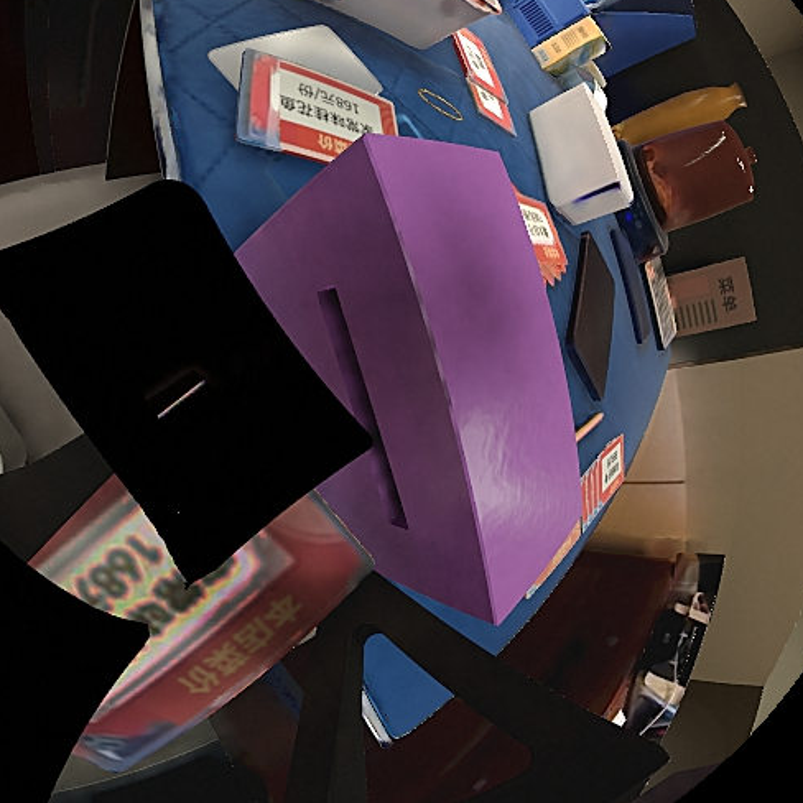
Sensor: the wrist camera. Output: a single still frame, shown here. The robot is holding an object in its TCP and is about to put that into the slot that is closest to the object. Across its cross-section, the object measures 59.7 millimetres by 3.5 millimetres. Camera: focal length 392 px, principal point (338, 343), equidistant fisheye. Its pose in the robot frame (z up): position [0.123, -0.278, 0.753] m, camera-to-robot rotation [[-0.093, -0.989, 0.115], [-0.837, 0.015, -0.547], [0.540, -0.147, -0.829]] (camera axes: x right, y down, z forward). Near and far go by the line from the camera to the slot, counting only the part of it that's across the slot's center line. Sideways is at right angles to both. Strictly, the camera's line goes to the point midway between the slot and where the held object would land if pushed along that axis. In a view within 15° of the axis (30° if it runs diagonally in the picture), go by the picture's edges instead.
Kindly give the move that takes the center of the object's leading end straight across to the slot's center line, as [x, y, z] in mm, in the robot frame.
[5.8, 1.6, -3.9]
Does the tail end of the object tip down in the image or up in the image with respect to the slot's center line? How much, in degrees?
down, 16°
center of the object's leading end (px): (307, 482)
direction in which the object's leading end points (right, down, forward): [0.69, -0.57, 0.46]
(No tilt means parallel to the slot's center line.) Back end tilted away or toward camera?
away
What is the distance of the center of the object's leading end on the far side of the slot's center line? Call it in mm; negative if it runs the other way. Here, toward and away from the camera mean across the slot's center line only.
-1.8
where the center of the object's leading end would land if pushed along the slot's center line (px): (382, 440)
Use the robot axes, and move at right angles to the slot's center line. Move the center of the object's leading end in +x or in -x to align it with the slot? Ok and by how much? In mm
+x, 5.8 mm
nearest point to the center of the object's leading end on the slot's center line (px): (289, 454)
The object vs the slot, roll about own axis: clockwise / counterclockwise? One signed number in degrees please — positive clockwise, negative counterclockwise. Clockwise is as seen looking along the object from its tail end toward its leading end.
+2
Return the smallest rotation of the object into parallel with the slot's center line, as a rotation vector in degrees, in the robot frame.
[4, 1, -18]
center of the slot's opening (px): (364, 417)
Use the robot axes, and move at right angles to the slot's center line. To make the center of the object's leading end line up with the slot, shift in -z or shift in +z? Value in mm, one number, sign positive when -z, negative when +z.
+3.9
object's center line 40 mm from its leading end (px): (166, 605)
